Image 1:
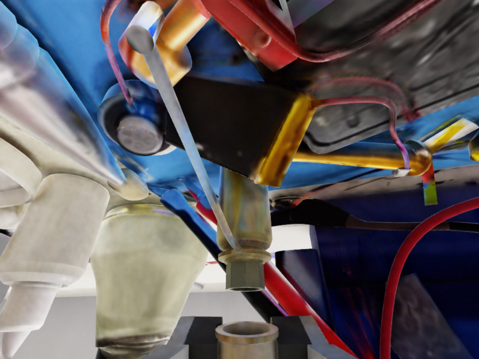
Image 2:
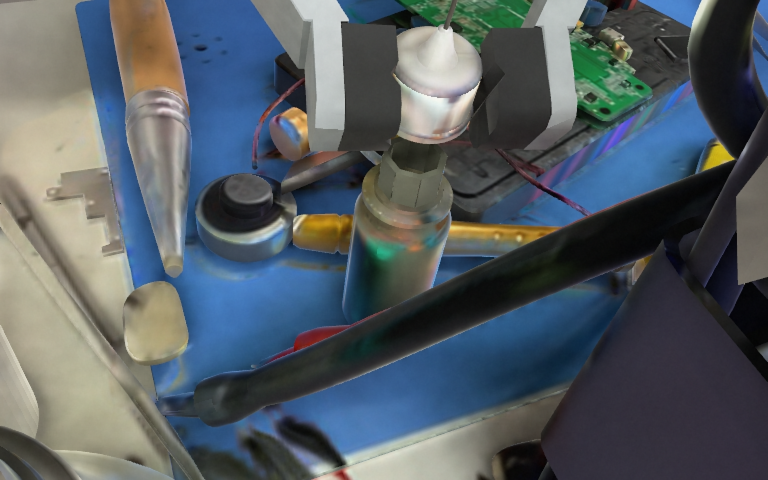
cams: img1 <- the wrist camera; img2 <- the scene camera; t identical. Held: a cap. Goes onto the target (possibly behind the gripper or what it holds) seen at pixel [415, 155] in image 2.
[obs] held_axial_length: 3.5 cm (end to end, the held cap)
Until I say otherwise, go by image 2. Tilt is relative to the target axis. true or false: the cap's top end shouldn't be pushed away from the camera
false

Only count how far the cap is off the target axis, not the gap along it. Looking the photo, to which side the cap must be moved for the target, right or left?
Right

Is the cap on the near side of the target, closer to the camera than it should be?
No

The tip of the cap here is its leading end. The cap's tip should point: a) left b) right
b
